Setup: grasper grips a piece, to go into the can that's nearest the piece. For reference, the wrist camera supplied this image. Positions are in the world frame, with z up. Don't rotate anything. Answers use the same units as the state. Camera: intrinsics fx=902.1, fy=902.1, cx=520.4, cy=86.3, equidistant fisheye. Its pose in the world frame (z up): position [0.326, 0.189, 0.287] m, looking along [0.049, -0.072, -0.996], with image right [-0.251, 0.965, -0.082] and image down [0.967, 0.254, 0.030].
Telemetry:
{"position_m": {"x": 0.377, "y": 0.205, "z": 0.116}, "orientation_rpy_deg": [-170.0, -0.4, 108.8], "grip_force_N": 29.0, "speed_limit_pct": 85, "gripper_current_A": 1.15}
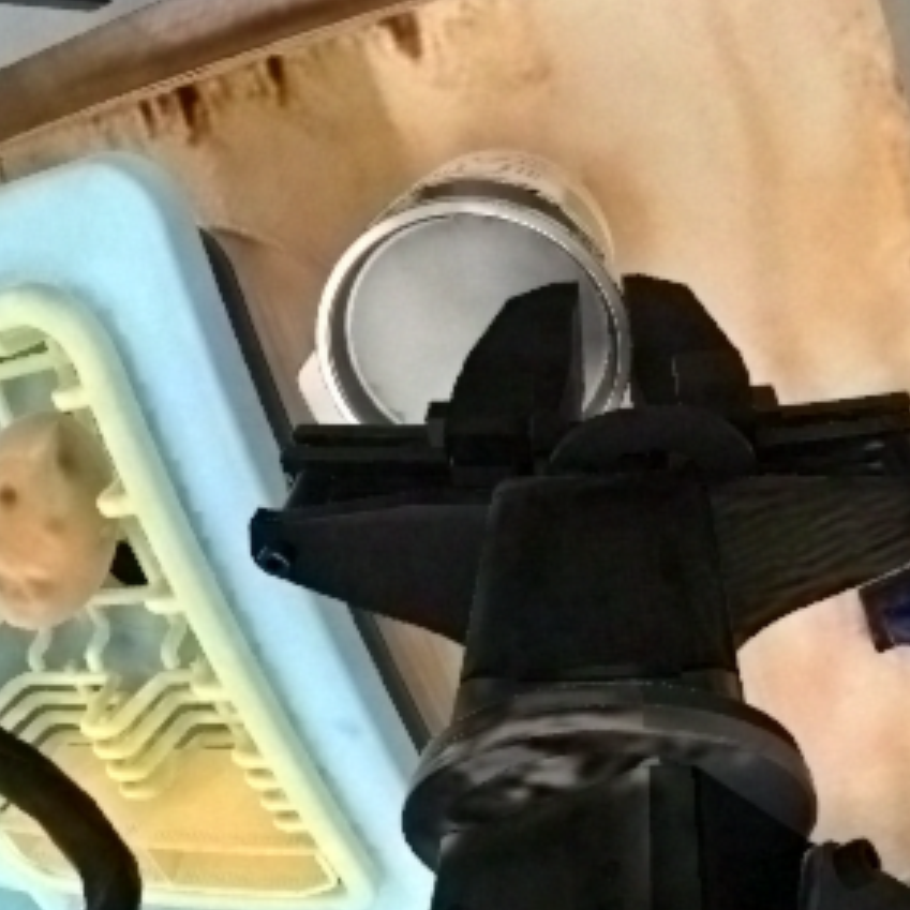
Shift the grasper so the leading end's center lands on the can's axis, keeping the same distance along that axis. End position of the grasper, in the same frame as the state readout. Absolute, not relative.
{"x": 0.376, "y": 0.203, "z": 0.116}
